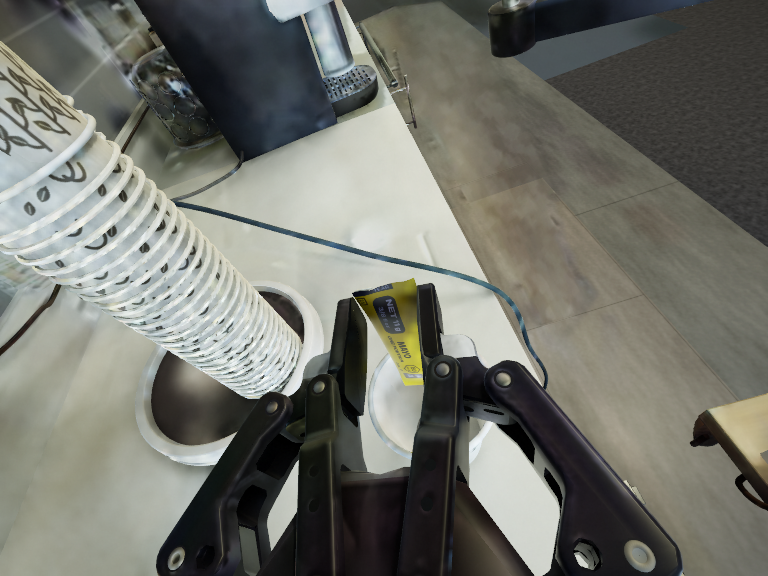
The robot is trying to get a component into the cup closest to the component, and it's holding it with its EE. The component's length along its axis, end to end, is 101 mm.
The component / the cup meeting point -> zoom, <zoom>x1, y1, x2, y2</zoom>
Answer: <zoom>310, 240, 570, 500</zoom>
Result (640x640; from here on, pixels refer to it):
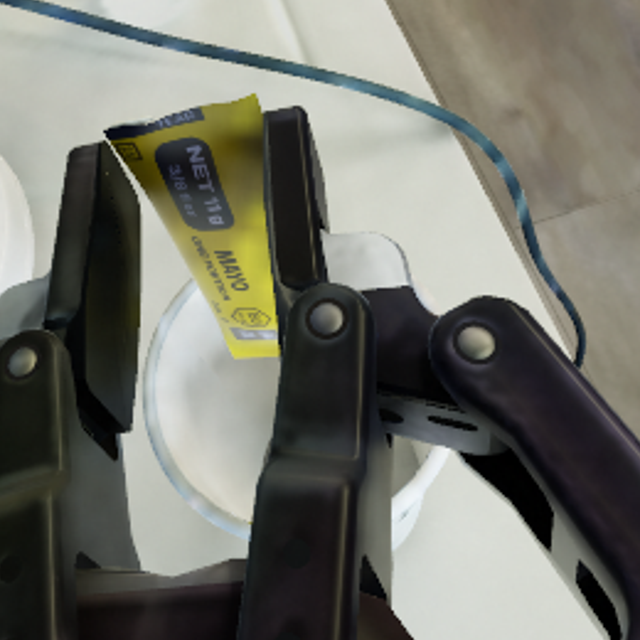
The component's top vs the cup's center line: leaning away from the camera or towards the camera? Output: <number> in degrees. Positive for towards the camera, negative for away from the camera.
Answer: -3
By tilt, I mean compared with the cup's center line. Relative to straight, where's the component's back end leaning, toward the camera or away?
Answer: It's leaning away from the camera.
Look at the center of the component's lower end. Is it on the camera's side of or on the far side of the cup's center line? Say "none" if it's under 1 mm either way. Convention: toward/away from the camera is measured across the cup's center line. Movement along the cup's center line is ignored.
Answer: Camera's side
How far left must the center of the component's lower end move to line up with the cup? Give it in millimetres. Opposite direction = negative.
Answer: +0.7
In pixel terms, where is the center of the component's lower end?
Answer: (289, 355)
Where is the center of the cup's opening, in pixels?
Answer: (294, 371)
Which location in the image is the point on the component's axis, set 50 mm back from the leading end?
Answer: (244, 255)
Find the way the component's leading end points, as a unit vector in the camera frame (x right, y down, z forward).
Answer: [0.29, 0.63, 0.72]
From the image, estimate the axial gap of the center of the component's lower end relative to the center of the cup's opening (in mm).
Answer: 21.0 mm
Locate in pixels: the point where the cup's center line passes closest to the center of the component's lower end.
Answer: (281, 342)
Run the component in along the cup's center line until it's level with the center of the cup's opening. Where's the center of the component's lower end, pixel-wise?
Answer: (302, 384)
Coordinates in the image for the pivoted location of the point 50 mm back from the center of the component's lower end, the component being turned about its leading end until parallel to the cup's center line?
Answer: (250, 265)
